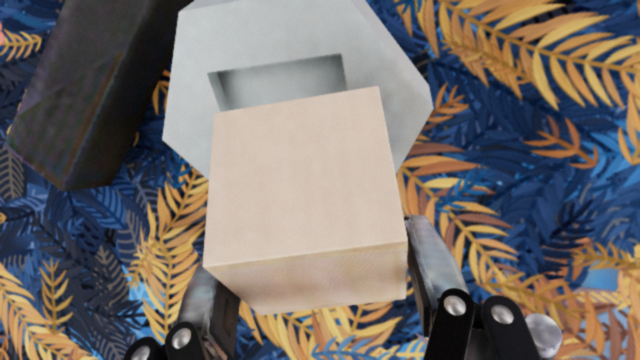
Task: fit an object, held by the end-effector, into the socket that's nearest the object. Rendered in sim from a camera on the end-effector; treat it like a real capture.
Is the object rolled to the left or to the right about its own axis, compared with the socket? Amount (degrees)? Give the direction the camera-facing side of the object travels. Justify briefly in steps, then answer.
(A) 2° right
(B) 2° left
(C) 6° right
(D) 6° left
Across its leading end, its midline runs from x=240, y=157 to x=381, y=136
Matched to the socket, that would run from x=241, y=159 to x=381, y=134
So it's rolled about 2° to the right
Final answer: A
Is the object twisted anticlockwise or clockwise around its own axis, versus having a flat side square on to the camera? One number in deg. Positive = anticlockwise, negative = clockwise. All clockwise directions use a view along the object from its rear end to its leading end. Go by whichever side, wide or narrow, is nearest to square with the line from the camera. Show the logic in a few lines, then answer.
Across its leading end, its midline runs from x=240, y=157 to x=381, y=136
Square to the camera, that would run from x=237, y=152 to x=381, y=142
So it's rolled about 8° anticlockwise
Final answer: 8
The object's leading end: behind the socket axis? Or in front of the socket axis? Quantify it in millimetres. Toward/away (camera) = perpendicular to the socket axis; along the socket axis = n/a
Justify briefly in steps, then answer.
Leading end at x=309, y=147, socket at x=288, y=125
Gap along the axis ≈ 25.7 mm
Pushed straight in, it lands at x=317, y=117
Its miss has a component of 17.1 px toward the viewer
Scale that way ≈ 1.88 px/mm
Offset = 17.1 / 1.88 = 9.1 mm
Final answer: 9.1 mm in front
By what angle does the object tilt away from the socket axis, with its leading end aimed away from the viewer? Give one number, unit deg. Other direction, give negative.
-19
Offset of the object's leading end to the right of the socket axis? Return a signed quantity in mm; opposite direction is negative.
11.8
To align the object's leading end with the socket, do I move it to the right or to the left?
Left
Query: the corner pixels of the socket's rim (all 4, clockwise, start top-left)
x=206, y=72, x=341, y=52, x=361, y=173, x=246, y=183
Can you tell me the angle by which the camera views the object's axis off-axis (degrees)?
54
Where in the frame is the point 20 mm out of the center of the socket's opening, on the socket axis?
x=279, y=148
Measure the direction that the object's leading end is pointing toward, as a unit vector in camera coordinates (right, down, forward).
[-0.07, -0.85, 0.52]
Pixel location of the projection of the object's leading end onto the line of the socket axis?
x=277, y=155
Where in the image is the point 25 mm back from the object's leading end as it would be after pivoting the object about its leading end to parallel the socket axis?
x=300, y=183
